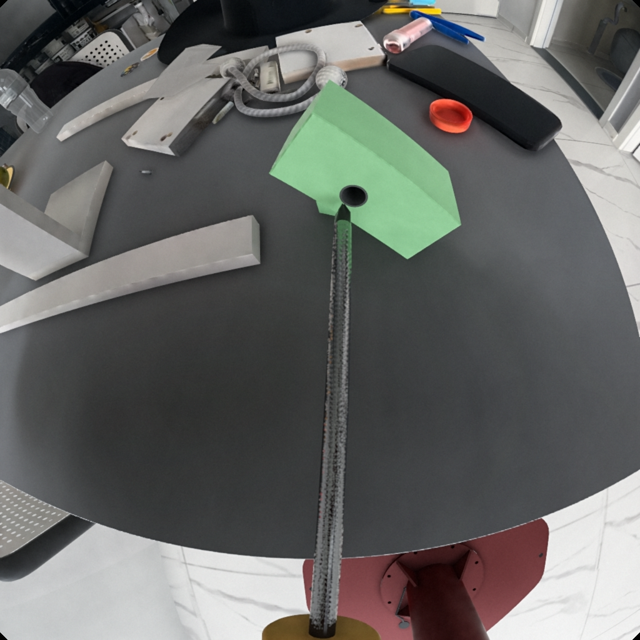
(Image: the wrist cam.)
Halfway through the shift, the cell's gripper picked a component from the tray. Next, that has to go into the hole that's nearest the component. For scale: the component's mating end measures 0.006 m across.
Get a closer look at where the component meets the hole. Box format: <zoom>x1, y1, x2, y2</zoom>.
<zoom>300, 180, 400, 280</zoom>
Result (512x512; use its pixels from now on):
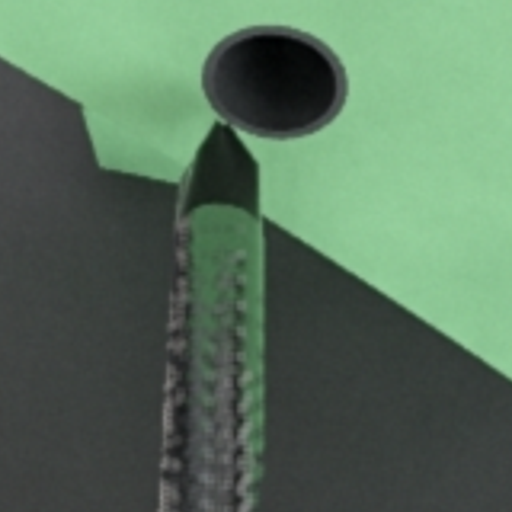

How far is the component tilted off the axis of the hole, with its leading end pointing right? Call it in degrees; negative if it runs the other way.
-5

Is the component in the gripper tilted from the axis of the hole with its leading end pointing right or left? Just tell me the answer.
left

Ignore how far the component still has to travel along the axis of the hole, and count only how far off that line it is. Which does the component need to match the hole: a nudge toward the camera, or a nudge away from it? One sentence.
It needs a nudge toward the camera.

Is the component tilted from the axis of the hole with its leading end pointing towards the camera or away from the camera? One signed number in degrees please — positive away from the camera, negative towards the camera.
1
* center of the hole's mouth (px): (274, 83)
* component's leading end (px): (220, 127)
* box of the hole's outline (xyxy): [213, 33, 336, 131]
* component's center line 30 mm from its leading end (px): (212, 439)
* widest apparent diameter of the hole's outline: 125 px
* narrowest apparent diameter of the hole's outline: 96 px
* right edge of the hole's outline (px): (336, 94)
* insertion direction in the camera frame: [0.16, -0.86, 0.48]
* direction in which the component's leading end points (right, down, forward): [0.06, -0.86, 0.50]
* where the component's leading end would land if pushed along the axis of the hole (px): (224, 104)
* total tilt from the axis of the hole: 5 deg
